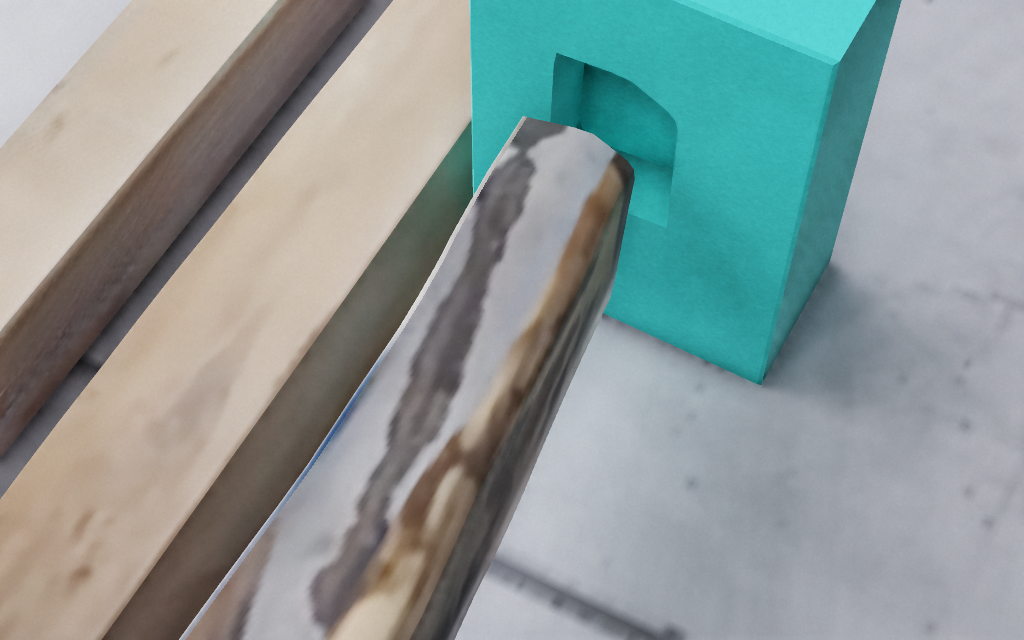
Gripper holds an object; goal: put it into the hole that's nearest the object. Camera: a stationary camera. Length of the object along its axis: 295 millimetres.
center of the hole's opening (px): (610, 143)
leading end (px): (567, 202)
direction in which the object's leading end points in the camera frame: [0.34, -0.65, 0.68]
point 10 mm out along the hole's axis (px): (584, 184)
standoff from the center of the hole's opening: 14.9 mm
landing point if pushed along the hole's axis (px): (607, 142)
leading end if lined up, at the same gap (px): (570, 204)
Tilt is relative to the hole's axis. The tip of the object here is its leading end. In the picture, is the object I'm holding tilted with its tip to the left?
Yes
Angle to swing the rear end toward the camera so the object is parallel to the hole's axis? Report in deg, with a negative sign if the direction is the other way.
-15
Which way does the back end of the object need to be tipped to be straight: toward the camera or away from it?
The back end needs to be tipped away from the camera.
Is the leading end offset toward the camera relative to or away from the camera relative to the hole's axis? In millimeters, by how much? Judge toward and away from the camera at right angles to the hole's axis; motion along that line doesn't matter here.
0.2 mm away
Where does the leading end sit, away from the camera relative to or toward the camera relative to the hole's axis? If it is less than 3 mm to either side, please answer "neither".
neither
